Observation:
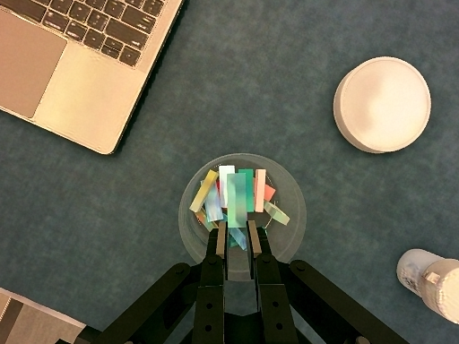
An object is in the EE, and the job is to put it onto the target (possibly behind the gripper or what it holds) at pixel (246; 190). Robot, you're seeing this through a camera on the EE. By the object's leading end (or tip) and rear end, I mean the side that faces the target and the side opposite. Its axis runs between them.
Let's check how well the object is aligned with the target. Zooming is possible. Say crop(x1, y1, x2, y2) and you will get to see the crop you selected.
crop(180, 150, 280, 250)
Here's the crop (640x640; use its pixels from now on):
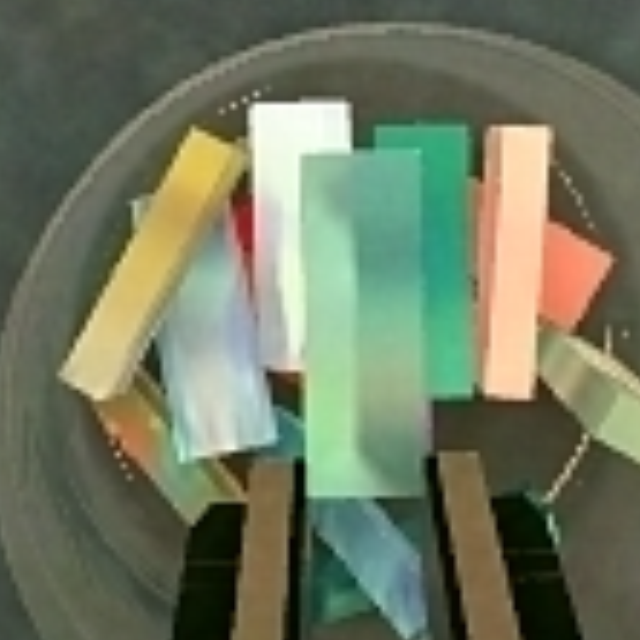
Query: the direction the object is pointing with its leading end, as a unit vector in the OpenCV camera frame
[-0.03, 0.03, 1.00]
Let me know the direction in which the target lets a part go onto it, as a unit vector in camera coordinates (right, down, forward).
[-0.05, -0.01, 1.00]
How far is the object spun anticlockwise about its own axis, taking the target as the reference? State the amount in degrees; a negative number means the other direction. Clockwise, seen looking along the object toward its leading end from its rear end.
-1
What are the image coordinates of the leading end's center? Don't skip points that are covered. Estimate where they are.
[360, 317]
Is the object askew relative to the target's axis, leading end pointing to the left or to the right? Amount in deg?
Can't tell exactly from this view: somewhere between 7° left and 21° right. I'd look again from closer, or from another side.
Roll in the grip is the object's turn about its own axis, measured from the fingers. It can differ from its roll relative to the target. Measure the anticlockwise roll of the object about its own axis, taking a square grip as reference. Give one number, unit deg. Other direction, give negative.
-1
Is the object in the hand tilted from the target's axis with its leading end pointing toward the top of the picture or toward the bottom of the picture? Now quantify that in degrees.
Can't tell exactly from this view: probably between 4° up and 24° down. I'd look again from closer, or from another side.
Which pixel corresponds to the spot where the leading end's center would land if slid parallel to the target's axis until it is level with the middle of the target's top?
[342, 285]
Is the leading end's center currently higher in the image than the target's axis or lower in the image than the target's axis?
lower
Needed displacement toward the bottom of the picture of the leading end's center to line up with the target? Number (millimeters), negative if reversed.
-3
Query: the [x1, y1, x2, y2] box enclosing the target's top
[372, 123, 476, 401]
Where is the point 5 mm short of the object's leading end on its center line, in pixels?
[363, 321]
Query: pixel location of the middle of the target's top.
[424, 262]
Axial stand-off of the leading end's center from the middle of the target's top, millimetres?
Unclear from nearly end-on: probably 24 to 45 mm. A side view would settle it.
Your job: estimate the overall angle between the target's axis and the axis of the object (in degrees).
3°
